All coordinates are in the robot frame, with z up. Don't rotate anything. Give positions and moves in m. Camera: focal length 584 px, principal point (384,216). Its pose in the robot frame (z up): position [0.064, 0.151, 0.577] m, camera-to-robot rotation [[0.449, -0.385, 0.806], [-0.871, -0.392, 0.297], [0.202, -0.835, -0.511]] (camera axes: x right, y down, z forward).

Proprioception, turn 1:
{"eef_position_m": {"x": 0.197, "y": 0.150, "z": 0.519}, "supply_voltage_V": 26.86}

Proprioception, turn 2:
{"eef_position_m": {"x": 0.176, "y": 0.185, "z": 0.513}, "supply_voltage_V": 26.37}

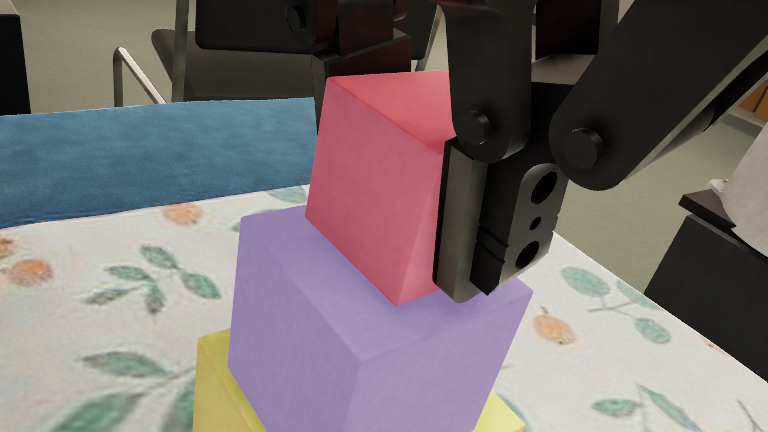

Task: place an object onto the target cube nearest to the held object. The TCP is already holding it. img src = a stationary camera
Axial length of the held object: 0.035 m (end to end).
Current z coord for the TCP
0.513 m
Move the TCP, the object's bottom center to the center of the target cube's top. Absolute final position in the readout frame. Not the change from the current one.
{"x": 0.172, "y": 0.187, "z": 0.510}
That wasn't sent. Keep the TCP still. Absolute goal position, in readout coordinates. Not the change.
{"x": 0.176, "y": 0.185, "z": 0.513}
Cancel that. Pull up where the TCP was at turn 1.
{"x": 0.197, "y": 0.150, "z": 0.519}
